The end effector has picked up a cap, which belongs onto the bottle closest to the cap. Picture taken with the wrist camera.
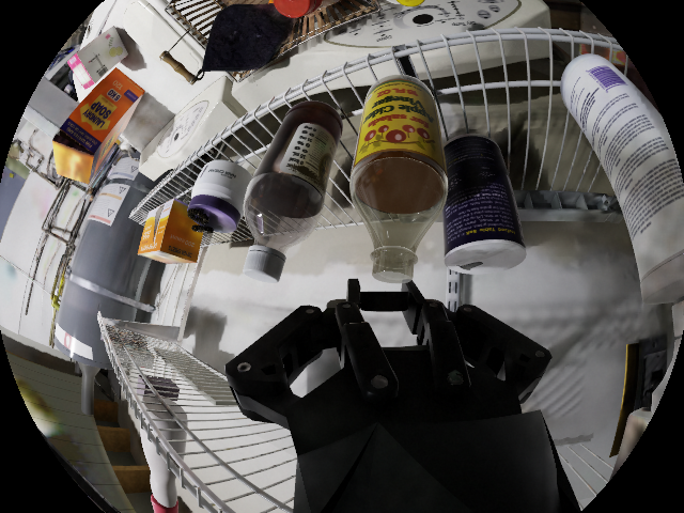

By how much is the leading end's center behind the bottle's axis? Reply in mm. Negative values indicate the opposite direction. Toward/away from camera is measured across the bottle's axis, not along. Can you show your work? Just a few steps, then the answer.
Leading end at [384, 291], bottle at [392, 278]
Gap along the axis ≈ 6.2 mm
Pushed straight on, it lands at [385, 282]
Its miss has a component of 4.9 px away from the viewer
Scale that way ≈ 0.47 px/mm
Offset = 4.9 / 0.47 = 10.4 mm
Final answer: 10.4

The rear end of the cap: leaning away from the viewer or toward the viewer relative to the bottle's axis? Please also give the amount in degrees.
away, 12°
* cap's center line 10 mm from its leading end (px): [384, 307]
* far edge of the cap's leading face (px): [384, 292]
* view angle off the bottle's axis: 73°
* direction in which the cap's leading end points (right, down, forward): [0.02, -0.99, 0.17]
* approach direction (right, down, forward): [0.16, -0.92, 0.35]
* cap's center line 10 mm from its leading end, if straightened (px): [382, 307]
